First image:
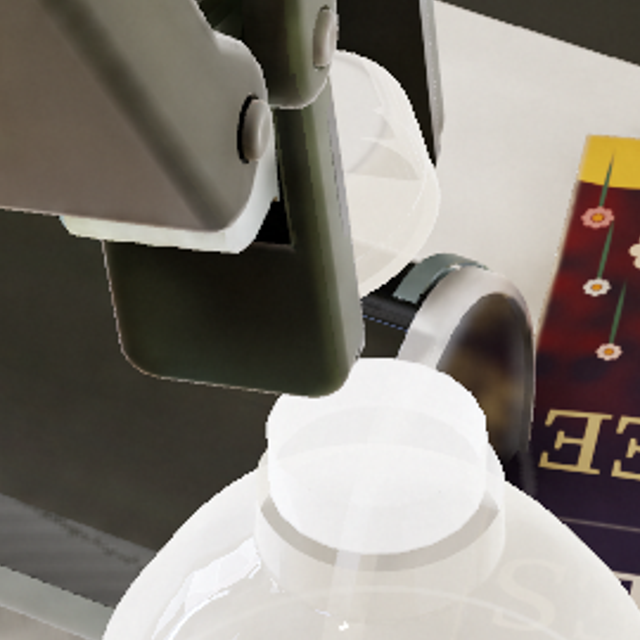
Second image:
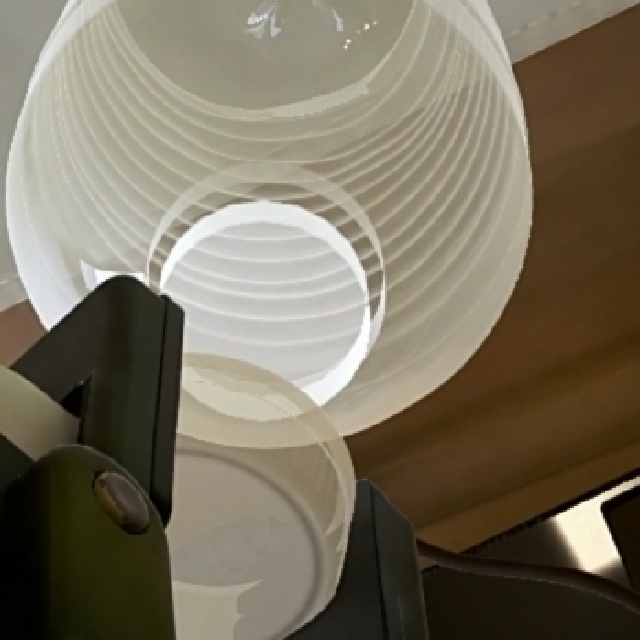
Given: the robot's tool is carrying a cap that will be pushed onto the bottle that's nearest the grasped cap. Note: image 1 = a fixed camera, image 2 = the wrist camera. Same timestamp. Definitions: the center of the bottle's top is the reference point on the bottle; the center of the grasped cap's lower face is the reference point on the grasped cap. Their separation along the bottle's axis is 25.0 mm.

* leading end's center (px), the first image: (297,223)
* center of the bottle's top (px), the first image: (376,429)
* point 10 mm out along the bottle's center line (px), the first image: (376,354)
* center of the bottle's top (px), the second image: (262,322)
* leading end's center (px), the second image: (202,478)
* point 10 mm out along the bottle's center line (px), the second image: (261,360)
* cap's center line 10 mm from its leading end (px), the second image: (187,547)
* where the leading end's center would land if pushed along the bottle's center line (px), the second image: (211,372)
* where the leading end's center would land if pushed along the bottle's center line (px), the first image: (302,417)

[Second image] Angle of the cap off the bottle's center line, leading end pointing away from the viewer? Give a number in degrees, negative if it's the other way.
-12

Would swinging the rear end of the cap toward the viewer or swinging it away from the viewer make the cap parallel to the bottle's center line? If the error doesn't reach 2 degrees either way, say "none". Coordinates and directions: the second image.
toward

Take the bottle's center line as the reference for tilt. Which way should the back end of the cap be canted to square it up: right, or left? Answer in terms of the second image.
It should be canted right.

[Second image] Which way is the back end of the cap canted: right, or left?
It's canted left.

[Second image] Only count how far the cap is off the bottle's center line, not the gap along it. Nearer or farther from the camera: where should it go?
nearer

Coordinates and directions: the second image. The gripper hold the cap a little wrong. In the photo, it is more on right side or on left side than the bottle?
Left side

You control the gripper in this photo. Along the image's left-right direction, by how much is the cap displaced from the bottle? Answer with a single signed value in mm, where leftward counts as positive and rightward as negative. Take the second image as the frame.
+5 mm

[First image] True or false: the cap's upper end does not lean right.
true

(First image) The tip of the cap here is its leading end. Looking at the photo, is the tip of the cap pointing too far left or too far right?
It's pointing too far right.
